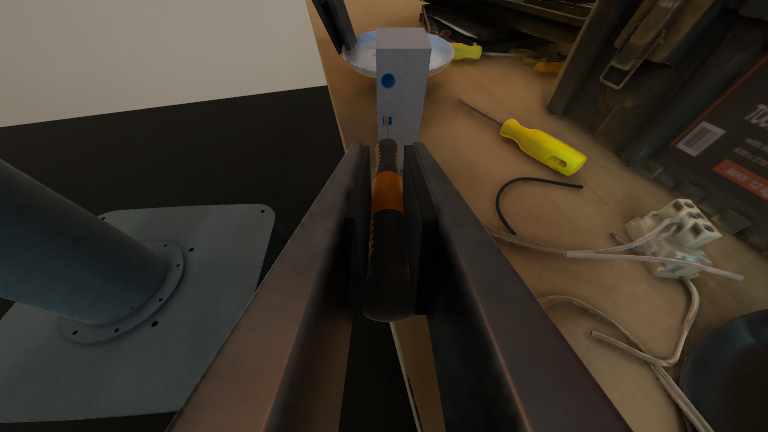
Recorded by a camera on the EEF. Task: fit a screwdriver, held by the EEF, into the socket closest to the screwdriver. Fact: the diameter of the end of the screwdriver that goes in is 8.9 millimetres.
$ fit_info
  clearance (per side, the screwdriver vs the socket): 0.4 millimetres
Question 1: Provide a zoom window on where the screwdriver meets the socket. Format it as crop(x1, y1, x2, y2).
crop(330, 60, 430, 160)
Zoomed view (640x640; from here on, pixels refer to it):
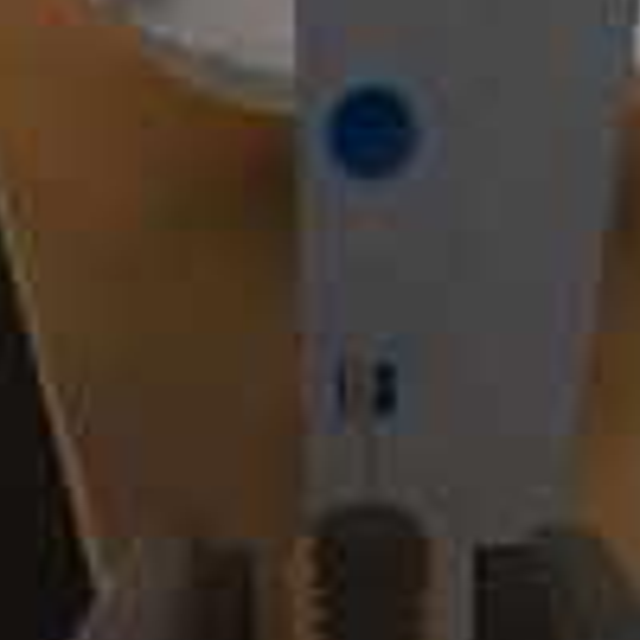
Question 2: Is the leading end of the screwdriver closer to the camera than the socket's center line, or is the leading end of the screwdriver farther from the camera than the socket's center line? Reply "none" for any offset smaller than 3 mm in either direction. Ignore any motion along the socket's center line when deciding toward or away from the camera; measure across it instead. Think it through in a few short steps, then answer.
Leading end at (362, 362), socket at (372, 134)
Gap along the axis ≈ 34.1 mm
Pushed straight in, it lands at (354, 208)
Its miss has a component of 71.4 px farther from the camera
Scale that way ≈ 8.86 px/mm
Offset = 71.4 / 8.86 = 8.1 mm
Answer: farther
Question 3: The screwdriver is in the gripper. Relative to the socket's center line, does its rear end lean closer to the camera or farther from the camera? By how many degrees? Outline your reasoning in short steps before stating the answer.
If it were straight, the screwdriver would be seen about 30° from end-on
It's seen about 23° from end-on
Its rear end leans 30 - 23 = 7° closer to the camera, so its leading end points farther from the camera
Answer: closer, 7°
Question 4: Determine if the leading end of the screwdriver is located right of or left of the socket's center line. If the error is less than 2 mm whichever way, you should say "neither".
left
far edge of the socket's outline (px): (374, 178)
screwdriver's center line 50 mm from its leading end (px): (367, 616)
